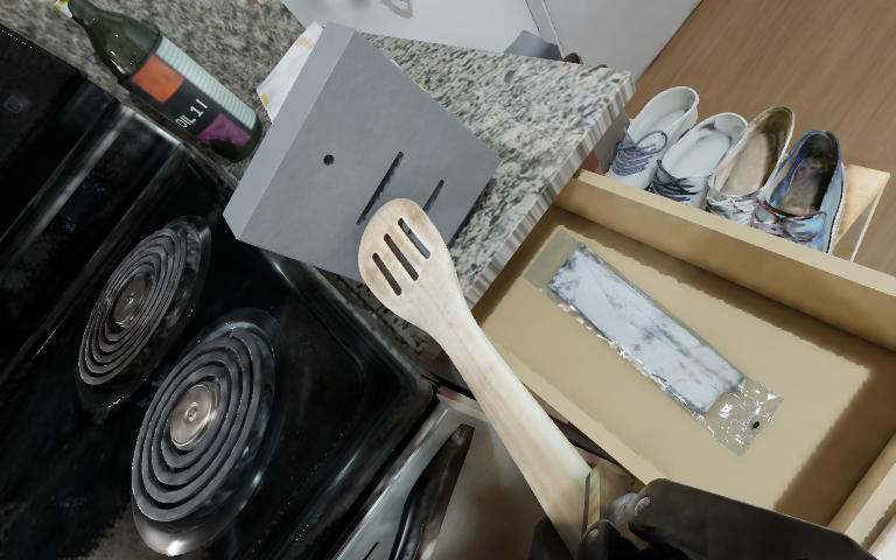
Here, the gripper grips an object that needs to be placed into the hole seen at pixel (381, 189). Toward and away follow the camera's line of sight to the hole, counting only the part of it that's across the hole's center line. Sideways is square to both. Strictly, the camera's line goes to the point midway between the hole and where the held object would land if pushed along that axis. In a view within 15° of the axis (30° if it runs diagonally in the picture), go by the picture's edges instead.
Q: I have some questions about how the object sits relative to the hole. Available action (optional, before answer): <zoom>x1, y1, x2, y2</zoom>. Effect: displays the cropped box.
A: <zoom>290, 140, 690, 540</zoom>
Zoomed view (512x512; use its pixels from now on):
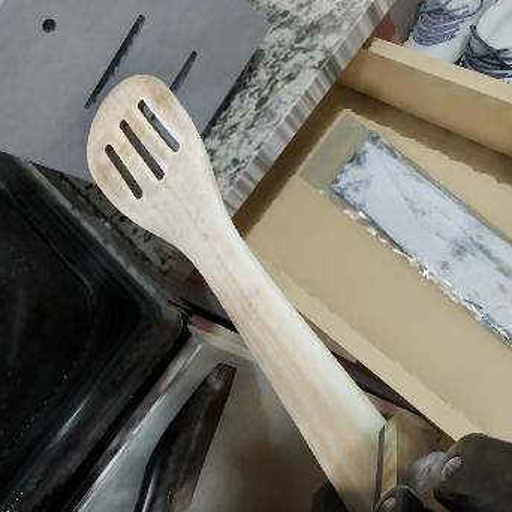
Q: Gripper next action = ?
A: Tilt the object's back end 7.8° up in the image, pivoting on its leading end. Shift the object 17.3 mm up in the image. Then push it straight in.
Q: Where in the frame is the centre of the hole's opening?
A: [116, 63]
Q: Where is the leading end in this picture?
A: [107, 99]
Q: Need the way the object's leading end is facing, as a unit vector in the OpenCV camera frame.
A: [-0.45, -0.59, 0.67]
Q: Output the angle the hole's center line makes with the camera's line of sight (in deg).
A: 35.0°
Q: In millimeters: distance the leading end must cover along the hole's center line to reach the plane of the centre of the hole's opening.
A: 13.2 mm
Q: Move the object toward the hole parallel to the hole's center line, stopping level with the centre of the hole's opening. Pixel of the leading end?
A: [95, 89]
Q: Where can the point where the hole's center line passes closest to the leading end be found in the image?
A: [128, 73]
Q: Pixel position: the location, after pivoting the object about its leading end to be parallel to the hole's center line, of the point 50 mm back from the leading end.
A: [156, 144]
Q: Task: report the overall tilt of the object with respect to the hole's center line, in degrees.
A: 7.9°
